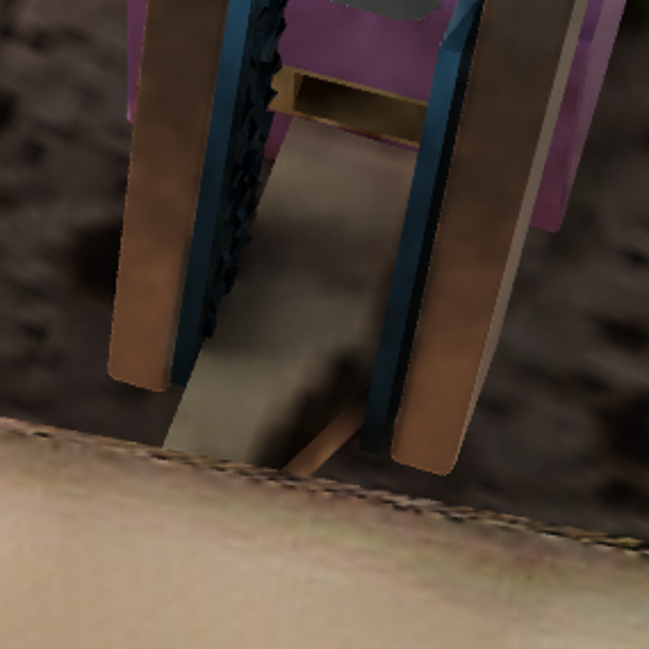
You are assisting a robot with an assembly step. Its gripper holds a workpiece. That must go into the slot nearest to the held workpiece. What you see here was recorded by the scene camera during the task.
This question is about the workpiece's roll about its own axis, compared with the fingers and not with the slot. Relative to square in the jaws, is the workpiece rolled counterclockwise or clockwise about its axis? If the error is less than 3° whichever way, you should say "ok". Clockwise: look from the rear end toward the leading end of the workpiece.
ok
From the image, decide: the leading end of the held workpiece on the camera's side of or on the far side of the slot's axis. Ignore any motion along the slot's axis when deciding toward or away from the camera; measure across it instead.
far side
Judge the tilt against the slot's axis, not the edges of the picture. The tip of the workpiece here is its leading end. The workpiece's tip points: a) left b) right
b
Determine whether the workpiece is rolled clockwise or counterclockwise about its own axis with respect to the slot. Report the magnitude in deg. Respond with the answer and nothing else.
clockwise, 2°
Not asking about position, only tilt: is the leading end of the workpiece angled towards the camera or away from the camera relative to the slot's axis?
away
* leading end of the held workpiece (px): (374,161)
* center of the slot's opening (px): (388,115)
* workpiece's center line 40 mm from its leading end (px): (266,438)
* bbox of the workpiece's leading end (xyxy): [285, 115, 465, 207]
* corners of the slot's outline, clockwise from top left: (294,72), (485,121), (480,159), (292,110)
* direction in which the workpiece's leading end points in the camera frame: [0.27, -0.68, 0.68]
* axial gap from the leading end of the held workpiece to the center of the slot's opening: 5.1 mm
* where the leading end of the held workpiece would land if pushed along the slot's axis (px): (388,119)
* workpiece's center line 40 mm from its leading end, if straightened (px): (265,510)
